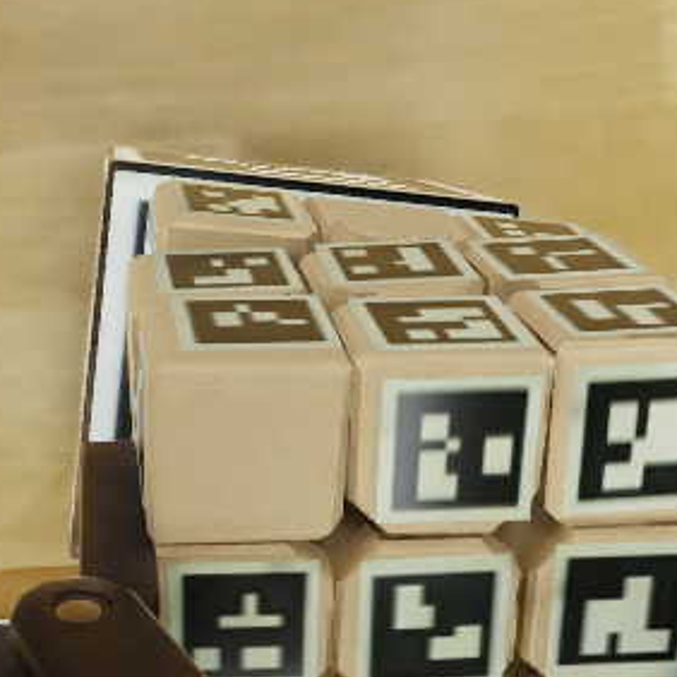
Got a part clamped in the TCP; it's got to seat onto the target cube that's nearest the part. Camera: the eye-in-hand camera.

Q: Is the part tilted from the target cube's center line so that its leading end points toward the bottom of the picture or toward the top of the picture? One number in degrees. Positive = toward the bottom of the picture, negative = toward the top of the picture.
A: -11

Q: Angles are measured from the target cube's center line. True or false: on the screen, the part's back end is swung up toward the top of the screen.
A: False

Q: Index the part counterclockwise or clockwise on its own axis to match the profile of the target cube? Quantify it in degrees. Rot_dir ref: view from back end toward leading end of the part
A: 0 degrees

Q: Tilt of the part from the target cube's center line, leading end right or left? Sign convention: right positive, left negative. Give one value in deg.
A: 1
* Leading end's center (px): x=341, y=405
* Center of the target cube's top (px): x=289, y=387
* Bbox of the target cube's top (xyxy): [66, 157, 523, 598]
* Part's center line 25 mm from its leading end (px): x=371, y=487
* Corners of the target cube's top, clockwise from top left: x=107, y=157, x=523, y=204, x=456, y=598, x=66, y=561
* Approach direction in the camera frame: [-0.04, -0.25, 0.97]
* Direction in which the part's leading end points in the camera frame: [-0.02, -0.42, 0.91]

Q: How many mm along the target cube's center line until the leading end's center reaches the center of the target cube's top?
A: Can't tell exactly when looking along the axis: roughly 2 to 23 mm. A side view would help.
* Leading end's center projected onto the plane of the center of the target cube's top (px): x=331, y=393
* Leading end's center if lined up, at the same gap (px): x=297, y=399
